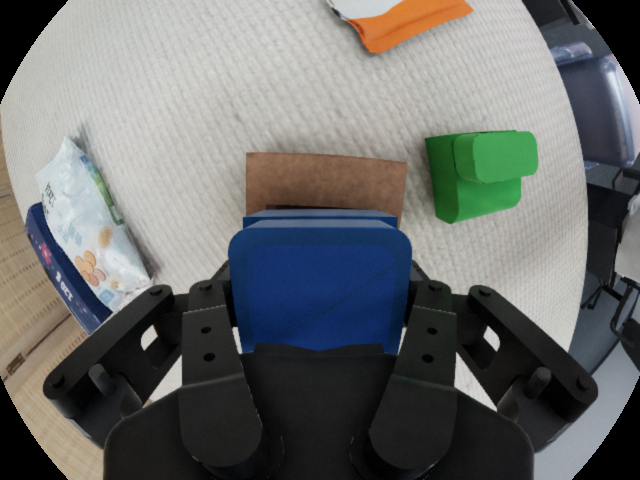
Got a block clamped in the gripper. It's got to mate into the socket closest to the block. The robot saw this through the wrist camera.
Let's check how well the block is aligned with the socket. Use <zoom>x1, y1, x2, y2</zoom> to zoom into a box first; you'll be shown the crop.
<zoom>160, 170, 400, 410</zoom>
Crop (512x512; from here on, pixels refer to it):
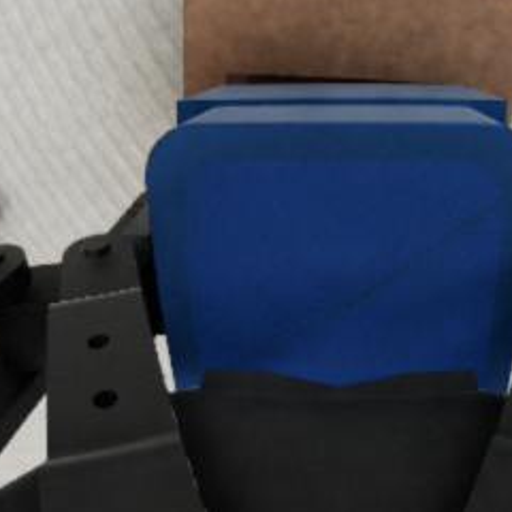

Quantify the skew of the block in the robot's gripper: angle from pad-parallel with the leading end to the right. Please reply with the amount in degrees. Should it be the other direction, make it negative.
0

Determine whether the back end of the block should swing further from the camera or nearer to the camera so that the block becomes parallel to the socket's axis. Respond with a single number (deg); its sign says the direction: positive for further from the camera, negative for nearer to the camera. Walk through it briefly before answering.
If it were straight, the block would be seen about 25° from end-on
It's seen about 18° from end-on
Its back end leans 25 - 18 = 7° nearer to the camera, so its leading end points further from the camera
Answer: 7

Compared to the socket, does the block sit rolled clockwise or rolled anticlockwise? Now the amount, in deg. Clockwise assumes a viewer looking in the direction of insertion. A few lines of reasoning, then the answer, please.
Across its leading end, its midline runs from x=225, y=201 to x=457, y=201
Matched to the socket, that would run from x=225, y=195 to x=457, y=207
So it's rolled about 3° anticlockwise
Answer: Anticlockwise, 3°

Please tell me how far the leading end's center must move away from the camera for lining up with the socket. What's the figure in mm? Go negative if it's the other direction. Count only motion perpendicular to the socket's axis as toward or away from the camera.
0.3

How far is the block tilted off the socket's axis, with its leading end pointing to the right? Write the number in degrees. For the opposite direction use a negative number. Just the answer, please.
1

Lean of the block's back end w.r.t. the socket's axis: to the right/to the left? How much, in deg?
Left, 1°
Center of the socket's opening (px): x=341, y=192
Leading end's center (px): x=341, y=202
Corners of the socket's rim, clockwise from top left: x=225, y=73, x=468, y=86, x=438, y=289, x=231, y=281
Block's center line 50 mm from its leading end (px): x=341, y=288
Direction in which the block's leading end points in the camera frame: [0.00, -0.20, 0.98]
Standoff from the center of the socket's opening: 7.3 mm
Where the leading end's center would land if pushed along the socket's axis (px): x=341, y=191
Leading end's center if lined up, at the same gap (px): x=341, y=203
